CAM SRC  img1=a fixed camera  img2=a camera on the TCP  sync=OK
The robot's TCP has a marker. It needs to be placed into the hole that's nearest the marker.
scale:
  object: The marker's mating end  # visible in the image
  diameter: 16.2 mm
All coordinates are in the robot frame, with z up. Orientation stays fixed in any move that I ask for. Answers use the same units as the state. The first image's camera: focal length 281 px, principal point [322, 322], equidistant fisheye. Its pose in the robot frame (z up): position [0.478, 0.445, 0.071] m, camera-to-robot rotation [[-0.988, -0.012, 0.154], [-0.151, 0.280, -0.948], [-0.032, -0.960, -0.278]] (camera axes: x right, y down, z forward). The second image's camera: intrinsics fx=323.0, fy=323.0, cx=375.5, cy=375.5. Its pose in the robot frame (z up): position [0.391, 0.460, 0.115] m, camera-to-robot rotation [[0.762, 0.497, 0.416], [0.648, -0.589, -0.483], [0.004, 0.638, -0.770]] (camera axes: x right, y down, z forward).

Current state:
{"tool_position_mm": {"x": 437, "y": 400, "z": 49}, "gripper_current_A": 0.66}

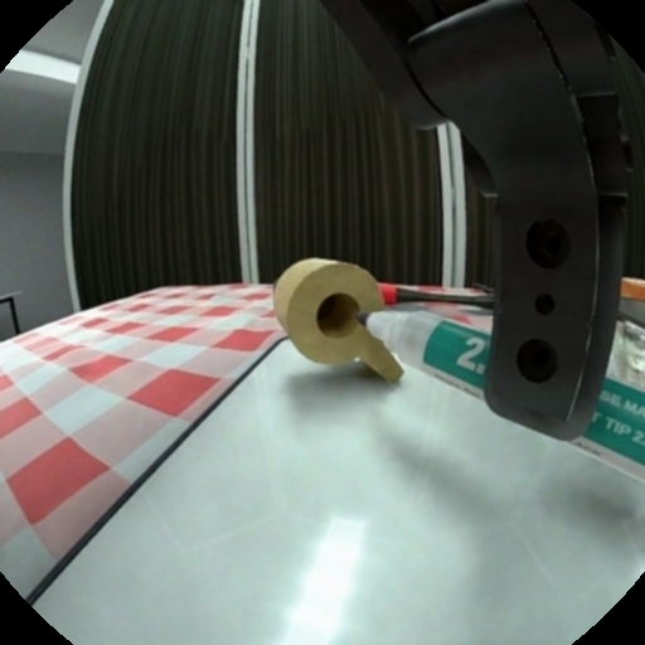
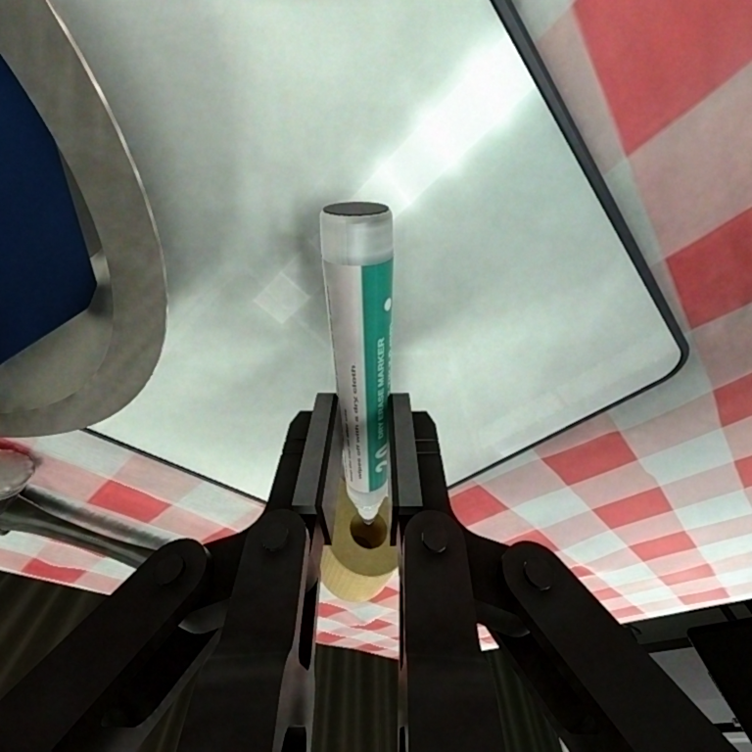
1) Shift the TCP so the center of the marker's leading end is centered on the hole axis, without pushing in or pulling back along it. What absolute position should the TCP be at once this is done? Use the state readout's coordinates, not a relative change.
{"x": 439, "y": 401, "z": 46}

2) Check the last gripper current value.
0.66 A
